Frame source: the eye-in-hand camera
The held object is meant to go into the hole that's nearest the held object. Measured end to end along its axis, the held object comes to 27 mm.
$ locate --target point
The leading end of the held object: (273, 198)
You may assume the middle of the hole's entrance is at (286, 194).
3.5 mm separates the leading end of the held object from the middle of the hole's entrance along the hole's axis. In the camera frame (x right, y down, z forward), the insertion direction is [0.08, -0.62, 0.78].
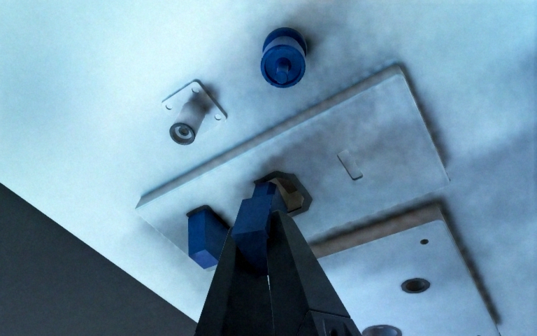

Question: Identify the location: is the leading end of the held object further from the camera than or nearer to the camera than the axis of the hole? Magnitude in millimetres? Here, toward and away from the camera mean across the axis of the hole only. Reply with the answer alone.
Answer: 0 mm
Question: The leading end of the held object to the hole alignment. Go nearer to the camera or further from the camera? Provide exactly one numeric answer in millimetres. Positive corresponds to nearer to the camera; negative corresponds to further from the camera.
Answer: 0
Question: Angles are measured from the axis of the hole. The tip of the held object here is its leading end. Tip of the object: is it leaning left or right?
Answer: Right.
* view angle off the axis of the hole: 42.6°
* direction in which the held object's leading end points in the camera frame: [0.16, -0.60, 0.79]
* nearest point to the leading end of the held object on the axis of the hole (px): (286, 200)
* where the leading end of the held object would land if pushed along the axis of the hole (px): (273, 192)
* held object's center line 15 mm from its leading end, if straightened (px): (270, 228)
